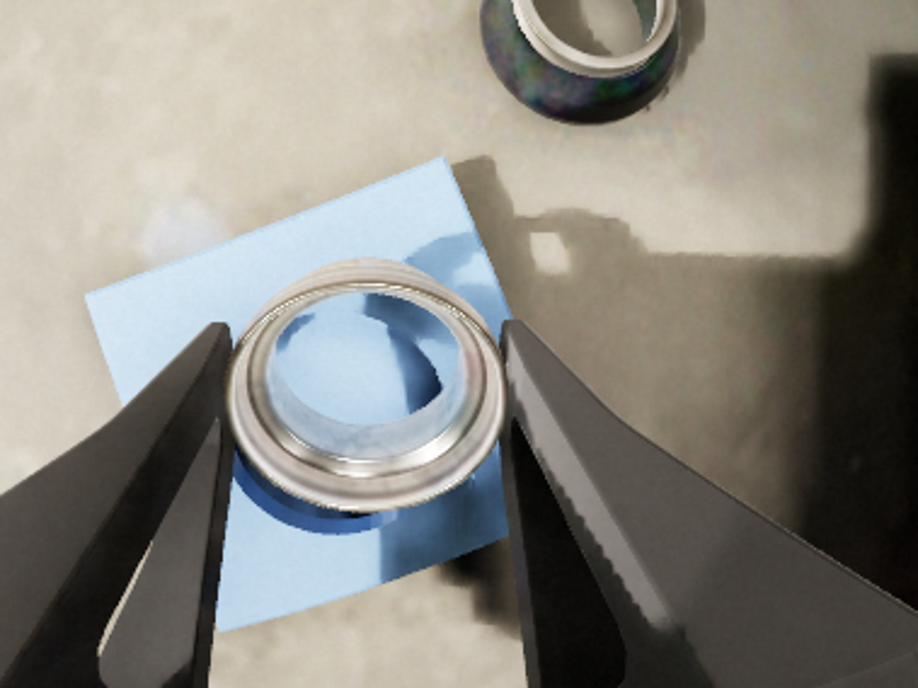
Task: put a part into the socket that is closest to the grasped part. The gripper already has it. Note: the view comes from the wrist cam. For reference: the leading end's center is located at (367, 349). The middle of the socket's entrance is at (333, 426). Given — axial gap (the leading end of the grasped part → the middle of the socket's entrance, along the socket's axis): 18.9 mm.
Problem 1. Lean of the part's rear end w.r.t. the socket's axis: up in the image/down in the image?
down
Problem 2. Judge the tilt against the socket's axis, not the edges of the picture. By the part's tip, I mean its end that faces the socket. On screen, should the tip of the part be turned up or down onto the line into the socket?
down
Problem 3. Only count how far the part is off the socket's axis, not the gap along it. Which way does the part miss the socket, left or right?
right
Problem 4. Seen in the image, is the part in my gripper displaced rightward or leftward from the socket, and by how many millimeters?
Rightward, 6.8 mm
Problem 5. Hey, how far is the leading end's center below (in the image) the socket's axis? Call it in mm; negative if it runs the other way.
-16.4
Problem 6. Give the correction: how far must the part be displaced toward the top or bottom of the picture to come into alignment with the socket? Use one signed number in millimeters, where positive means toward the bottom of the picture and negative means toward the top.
+16.4 mm
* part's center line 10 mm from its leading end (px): (366, 381)
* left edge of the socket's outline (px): (217, 422)
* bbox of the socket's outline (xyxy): [218, 312, 450, 534]
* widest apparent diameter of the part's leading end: 204 px
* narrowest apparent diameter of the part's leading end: 174 px
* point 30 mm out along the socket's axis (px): (320, 459)
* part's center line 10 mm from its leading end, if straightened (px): (365, 353)
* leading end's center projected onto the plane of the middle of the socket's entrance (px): (368, 342)
